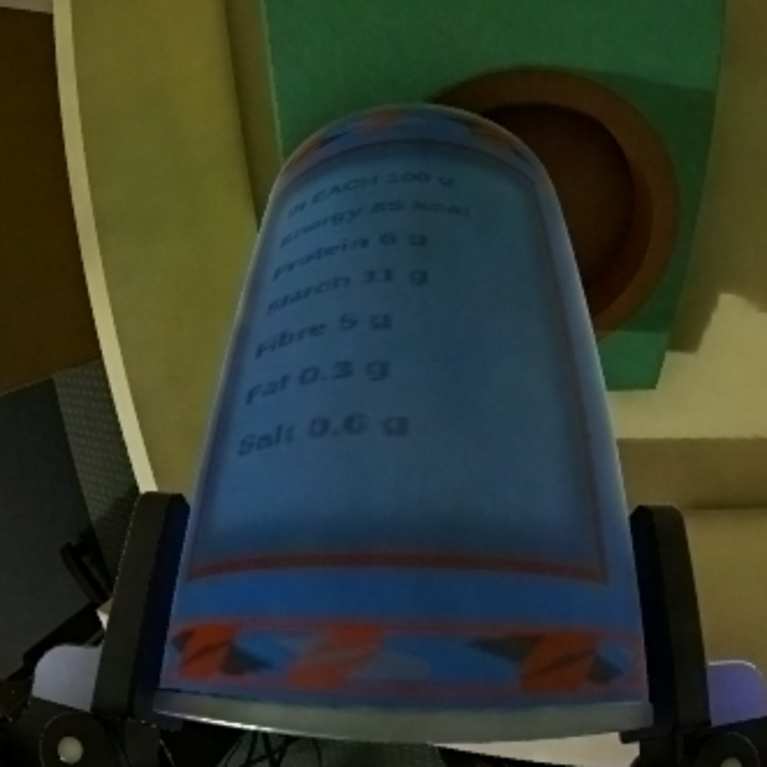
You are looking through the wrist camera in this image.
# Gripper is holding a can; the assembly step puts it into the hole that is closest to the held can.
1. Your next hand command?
Tilt the can's back end 5.0° right and 15.8° to the near side, pivoting on its leading end. Move the can 0.0304 m right and 0.0150 m to the far side. Then push it straight in.
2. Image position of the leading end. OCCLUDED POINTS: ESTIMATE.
(413, 231)
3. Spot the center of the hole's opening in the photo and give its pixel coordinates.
(530, 231)
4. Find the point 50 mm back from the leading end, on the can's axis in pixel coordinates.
(412, 397)
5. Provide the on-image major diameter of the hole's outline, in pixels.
255 px
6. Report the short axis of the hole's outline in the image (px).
233 px
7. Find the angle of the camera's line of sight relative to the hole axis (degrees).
26.0°
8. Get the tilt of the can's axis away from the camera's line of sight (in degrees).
40.1°
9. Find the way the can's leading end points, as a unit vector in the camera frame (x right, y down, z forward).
[0.05, -0.81, 0.58]
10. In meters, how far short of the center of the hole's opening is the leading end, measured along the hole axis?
0.0154 m
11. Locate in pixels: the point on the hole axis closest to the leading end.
(541, 254)
